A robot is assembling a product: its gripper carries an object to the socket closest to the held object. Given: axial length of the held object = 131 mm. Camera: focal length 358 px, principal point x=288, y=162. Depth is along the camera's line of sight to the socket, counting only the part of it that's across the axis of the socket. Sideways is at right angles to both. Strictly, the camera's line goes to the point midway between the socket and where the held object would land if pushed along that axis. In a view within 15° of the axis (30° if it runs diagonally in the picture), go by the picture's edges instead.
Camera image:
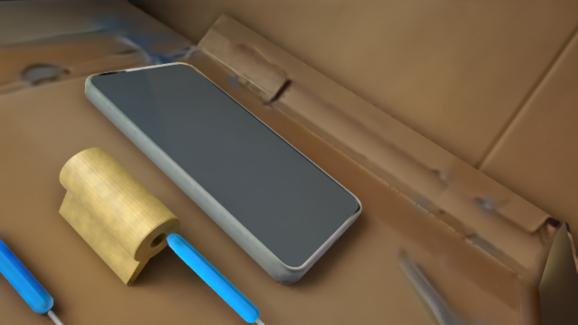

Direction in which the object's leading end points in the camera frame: [-0.76, -0.58, 0.29]
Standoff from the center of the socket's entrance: 1.4 mm

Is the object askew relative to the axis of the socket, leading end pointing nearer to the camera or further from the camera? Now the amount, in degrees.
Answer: 2° further
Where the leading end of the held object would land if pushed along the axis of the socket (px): x=167, y=233

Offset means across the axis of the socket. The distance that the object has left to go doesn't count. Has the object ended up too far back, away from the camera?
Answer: Yes

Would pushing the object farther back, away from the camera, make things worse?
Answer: Yes
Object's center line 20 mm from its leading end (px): x=206, y=271
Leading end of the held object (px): x=169, y=236
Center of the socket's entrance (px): x=158, y=240
